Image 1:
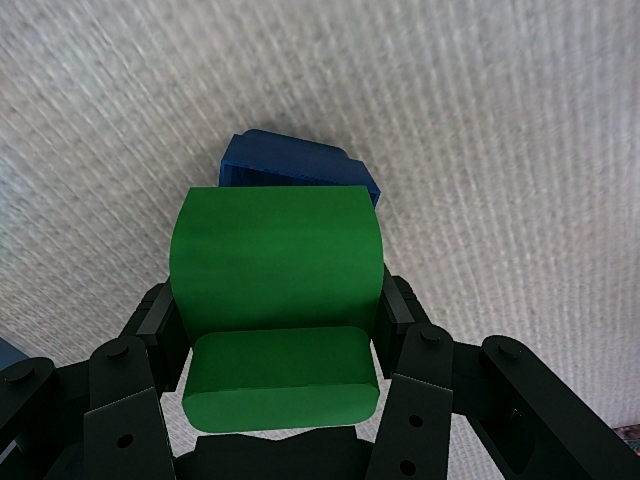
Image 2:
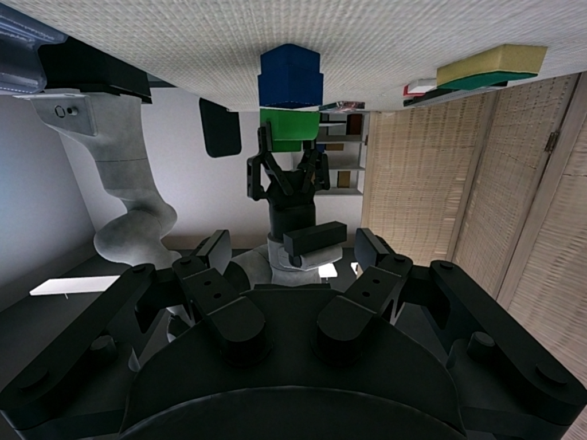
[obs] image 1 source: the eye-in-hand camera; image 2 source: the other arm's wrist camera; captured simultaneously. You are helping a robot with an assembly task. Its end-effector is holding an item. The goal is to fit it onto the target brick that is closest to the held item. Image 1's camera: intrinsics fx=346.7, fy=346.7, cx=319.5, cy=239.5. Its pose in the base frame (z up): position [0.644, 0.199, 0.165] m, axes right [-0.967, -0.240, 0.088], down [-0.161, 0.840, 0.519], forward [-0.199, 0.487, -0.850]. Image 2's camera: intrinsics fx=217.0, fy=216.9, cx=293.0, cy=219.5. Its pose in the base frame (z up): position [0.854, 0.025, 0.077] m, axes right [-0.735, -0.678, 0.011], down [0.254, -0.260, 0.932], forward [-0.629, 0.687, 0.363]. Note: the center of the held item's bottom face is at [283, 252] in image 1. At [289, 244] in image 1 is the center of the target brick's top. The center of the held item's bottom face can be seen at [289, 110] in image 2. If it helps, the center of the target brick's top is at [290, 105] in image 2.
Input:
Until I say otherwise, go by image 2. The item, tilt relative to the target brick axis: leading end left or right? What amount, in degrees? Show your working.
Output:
Leading end at [289, 110]
50 mm back along its center line: [287, 147]
If it were straight, that would be at [289, 148]
The difference has a component of 2.5 px left
At about 0.67 px/mm, that's 2.5 / 0.67 = 3.7 mm
Its rear end leans asin(3.7 / 50) = 4° that way, so its leading end points right
=> Right, 4°
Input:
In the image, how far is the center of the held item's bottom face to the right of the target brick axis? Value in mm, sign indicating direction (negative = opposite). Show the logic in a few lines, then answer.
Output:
Leading end at [289, 110], target brick at [290, 105]
Gap along the axis ≈ 5.8 mm
Pushed straight on, it lands at [289, 105]
Its miss has a component of 1.6 px left
Scale that way ≈ 0.72 px/mm
Offset = 1.6 / 0.72 = 2.2 mm
=> -2.2
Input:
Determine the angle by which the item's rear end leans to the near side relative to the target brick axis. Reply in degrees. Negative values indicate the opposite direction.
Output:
-7
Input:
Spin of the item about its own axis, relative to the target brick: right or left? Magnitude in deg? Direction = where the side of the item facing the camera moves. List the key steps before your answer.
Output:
Across its leading end, its midline runs from [268, 109] to [308, 111]
Matched to the target brick, that would run from [271, 109] to [304, 111]
So it's rolled about 13° left
=> Left, 13°
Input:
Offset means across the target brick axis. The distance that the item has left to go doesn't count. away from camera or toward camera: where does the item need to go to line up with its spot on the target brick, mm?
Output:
away from camera, 1.2 mm
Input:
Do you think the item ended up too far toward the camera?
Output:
Yes
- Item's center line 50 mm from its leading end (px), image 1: [281, 361]
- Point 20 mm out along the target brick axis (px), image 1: [289, 272]
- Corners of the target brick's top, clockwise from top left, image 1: [221, 159], [381, 191], [339, 308], [207, 291]
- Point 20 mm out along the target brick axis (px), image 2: [290, 121]
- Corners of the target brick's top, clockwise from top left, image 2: [259, 106], [288, 101], [322, 105], [292, 109]
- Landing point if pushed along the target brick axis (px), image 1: [283, 245]
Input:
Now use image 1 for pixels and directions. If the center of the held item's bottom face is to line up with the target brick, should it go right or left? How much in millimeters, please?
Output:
Right, 2.5 mm
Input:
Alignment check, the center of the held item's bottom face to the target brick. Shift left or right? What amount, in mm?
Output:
Right, 2.5 mm
